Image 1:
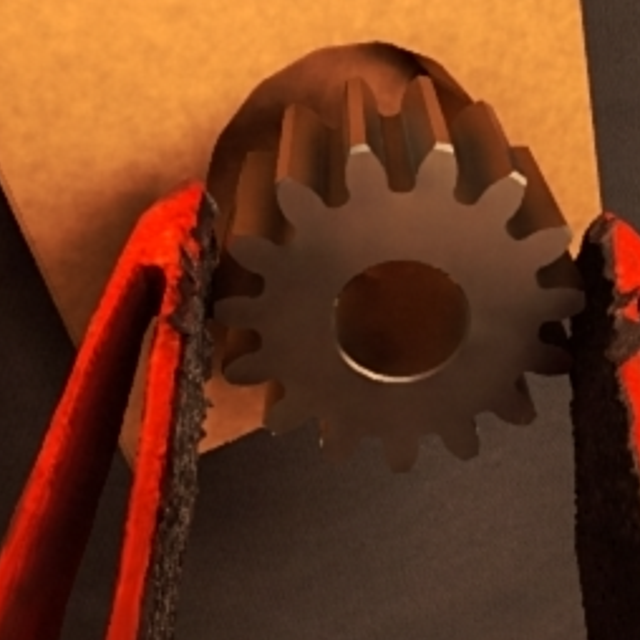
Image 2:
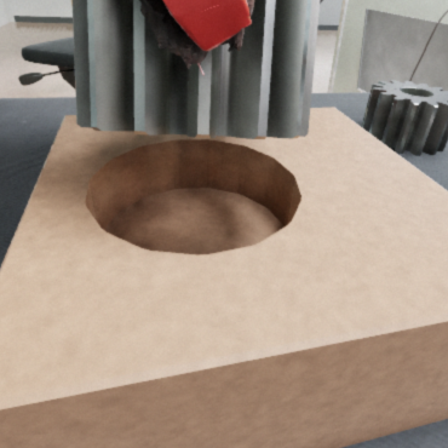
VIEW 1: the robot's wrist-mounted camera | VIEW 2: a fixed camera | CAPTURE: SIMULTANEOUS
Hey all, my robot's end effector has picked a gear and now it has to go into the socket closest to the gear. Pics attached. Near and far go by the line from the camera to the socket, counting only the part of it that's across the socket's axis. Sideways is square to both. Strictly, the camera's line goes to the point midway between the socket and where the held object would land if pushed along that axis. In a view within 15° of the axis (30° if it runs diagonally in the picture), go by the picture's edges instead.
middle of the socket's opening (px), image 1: [353, 194]
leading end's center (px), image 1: [389, 227]
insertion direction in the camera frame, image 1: [-0.40, -0.41, 0.82]
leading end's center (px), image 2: [196, 129]
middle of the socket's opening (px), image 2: [196, 182]
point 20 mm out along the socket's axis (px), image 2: [196, 89]
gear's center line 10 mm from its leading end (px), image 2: [197, 76]
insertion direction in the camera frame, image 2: [-0.06, 0.85, 0.53]
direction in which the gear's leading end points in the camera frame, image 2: [-0.05, 0.98, 0.20]
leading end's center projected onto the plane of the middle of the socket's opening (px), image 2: [196, 183]
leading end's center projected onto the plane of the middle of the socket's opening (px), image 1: [355, 194]
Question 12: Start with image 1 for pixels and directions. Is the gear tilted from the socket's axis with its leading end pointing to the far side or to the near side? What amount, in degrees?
14 degrees to the far side
